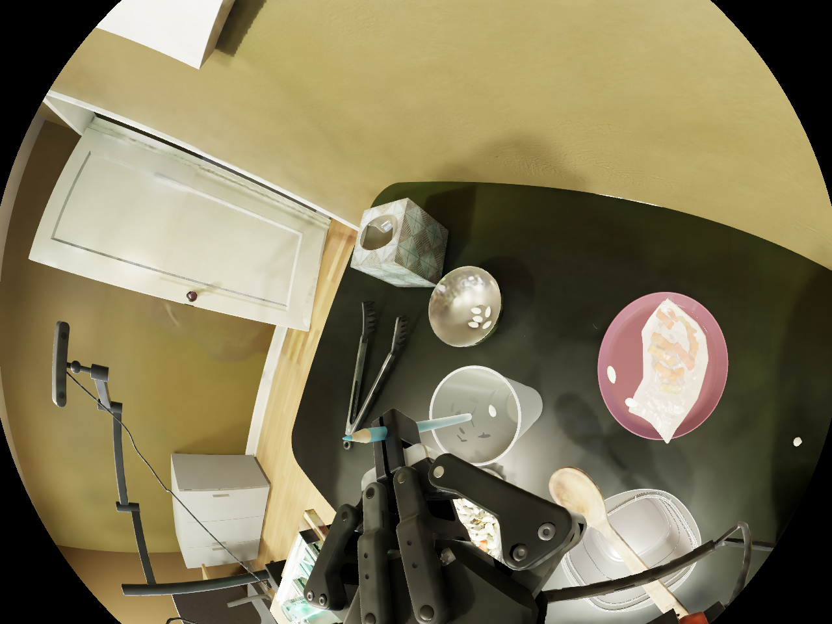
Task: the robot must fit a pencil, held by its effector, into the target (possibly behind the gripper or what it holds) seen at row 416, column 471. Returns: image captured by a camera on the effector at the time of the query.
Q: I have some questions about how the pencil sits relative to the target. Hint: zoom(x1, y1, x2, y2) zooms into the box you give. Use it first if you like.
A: zoom(400, 340, 570, 510)
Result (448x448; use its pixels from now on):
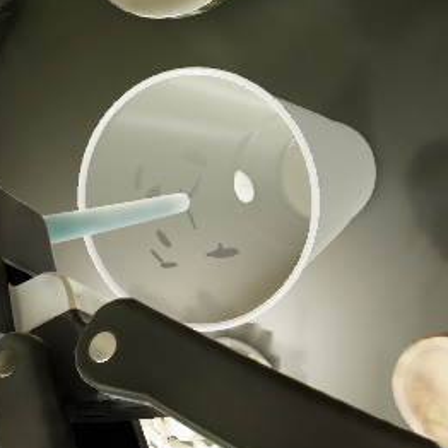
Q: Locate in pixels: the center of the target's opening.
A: (188, 201)
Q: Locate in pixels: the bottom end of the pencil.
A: (181, 202)
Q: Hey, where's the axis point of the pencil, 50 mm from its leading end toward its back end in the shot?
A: (131, 213)
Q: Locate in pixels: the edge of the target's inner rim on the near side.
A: (310, 176)
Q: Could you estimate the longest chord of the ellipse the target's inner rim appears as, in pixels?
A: 251 px
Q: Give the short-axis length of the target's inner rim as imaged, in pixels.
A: 228 px
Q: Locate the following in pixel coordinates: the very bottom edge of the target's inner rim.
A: (208, 325)
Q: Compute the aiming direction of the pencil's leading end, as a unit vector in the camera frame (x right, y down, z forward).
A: [0.46, 0.26, 0.85]
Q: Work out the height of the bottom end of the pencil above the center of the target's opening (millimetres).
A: 5 mm
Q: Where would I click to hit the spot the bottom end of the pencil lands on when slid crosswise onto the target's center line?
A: (181, 202)
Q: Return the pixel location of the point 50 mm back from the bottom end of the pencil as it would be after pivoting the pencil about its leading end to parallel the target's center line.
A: (103, 215)
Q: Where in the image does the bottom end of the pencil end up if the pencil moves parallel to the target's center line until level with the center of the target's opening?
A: (188, 200)
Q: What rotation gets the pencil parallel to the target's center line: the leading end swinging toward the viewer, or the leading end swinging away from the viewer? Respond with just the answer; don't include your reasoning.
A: Toward
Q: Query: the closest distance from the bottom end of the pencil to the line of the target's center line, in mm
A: 0 mm
